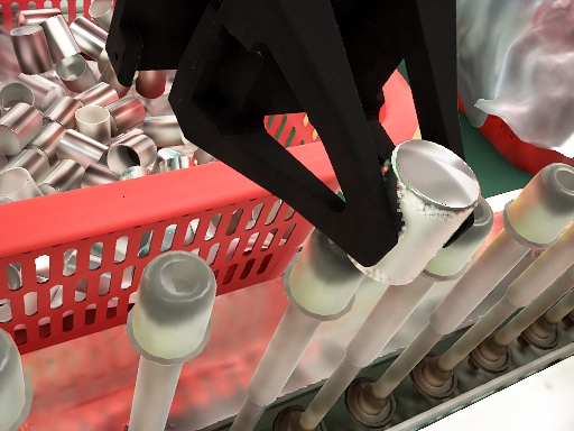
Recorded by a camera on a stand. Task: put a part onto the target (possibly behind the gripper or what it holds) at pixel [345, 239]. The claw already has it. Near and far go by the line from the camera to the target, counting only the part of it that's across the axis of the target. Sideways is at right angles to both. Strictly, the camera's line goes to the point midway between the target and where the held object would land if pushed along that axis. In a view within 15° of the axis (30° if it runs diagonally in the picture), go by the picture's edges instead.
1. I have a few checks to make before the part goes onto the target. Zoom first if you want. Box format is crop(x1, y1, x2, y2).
crop(270, 80, 500, 310)
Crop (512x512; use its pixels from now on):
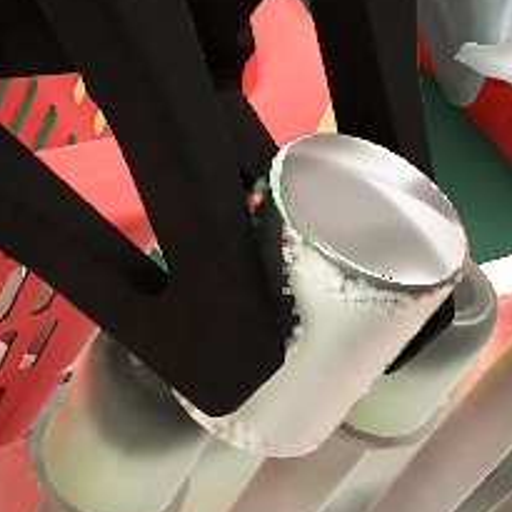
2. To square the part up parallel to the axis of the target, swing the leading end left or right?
Right
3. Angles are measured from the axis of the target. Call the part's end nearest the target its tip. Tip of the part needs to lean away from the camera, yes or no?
Yes
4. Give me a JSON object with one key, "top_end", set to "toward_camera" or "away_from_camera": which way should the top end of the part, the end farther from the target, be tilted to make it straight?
{"top_end": "toward_camera"}
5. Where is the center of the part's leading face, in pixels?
(250, 375)
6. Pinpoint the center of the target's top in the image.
(168, 356)
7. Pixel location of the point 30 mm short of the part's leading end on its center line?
(364, 218)
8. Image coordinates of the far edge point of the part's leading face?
(278, 319)
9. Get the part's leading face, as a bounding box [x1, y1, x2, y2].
[159, 300, 338, 458]
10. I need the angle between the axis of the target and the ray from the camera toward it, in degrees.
42 degrees
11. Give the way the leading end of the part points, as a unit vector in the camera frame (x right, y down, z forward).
[-0.34, 0.64, 0.69]
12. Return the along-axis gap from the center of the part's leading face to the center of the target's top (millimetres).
4.0 mm
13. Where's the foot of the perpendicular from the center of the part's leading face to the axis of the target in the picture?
(178, 338)
